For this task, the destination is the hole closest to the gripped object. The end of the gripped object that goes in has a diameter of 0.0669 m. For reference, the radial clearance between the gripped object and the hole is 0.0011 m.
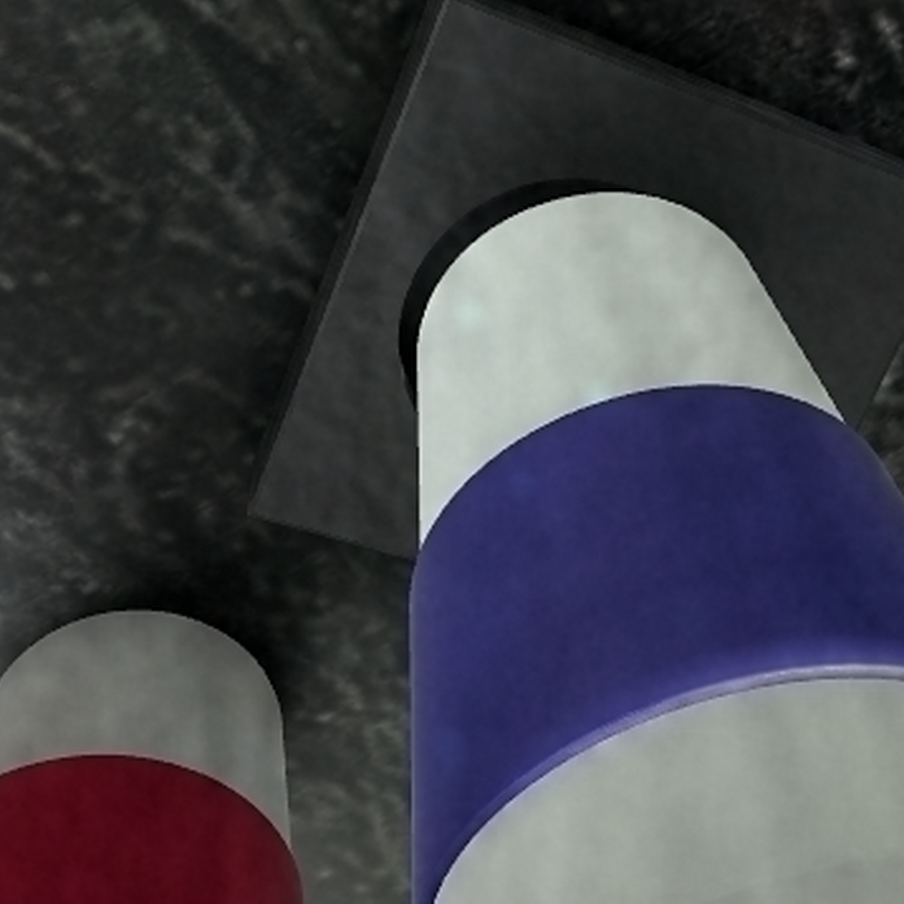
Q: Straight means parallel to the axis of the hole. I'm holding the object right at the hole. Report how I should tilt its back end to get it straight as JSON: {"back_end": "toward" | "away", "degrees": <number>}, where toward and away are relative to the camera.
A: {"back_end": "toward", "degrees": 16}

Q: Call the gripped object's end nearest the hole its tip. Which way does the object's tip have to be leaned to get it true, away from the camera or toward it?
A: Away

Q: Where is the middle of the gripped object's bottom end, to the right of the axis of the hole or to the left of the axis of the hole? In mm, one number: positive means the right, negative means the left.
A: 5

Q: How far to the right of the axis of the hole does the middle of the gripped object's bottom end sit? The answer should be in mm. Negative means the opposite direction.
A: 5

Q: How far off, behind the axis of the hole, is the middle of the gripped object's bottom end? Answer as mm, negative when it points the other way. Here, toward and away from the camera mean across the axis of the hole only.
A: -10

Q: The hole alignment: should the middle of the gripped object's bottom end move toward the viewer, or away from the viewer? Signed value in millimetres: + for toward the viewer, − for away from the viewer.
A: -10
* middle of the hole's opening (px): x=567, y=340
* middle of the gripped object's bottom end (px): x=590, y=330
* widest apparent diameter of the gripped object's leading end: 335 px
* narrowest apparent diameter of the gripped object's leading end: 259 px
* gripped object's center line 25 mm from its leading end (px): x=614, y=416
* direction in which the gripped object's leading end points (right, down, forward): [-0.21, -0.59, 0.78]
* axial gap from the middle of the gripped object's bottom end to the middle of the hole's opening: 24 mm
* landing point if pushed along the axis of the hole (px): x=572, y=289
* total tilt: 17°
